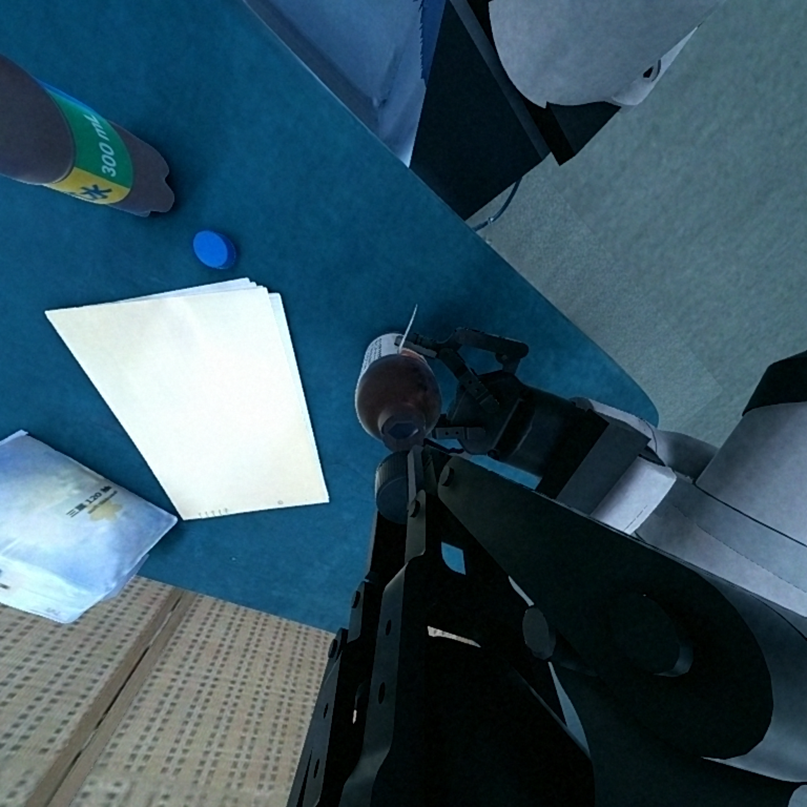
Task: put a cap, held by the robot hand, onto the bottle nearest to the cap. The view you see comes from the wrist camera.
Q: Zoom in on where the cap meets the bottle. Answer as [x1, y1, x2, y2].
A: [340, 390, 450, 500]
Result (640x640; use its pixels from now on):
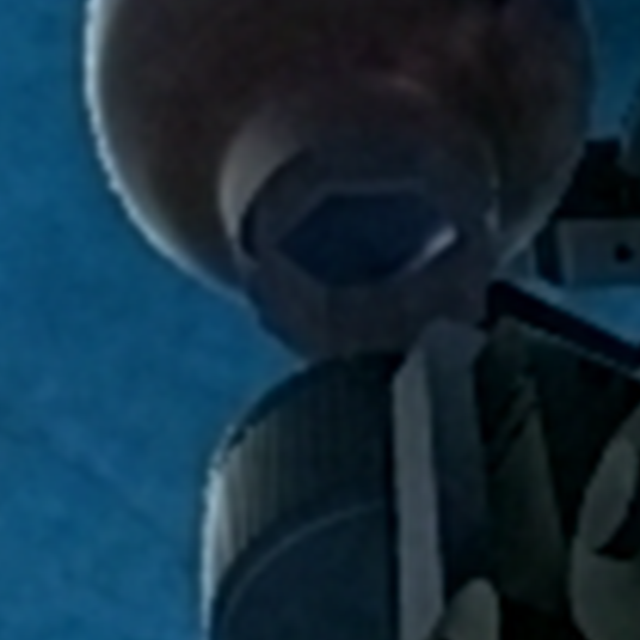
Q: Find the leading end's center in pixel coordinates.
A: [381, 492]
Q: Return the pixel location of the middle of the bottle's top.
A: [372, 280]
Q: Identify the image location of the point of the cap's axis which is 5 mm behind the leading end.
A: [385, 529]
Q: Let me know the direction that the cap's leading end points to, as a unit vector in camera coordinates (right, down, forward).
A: [-0.06, -0.39, 0.92]
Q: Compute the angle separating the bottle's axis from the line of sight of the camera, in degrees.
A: 32 degrees
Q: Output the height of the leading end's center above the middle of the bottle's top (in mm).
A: 22.7 mm
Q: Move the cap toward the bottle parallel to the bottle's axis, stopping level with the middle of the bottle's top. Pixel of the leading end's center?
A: [363, 345]
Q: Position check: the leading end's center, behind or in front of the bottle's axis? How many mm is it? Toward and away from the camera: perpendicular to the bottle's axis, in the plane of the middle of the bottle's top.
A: Behind, 7.5 mm
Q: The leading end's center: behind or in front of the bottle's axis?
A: Behind
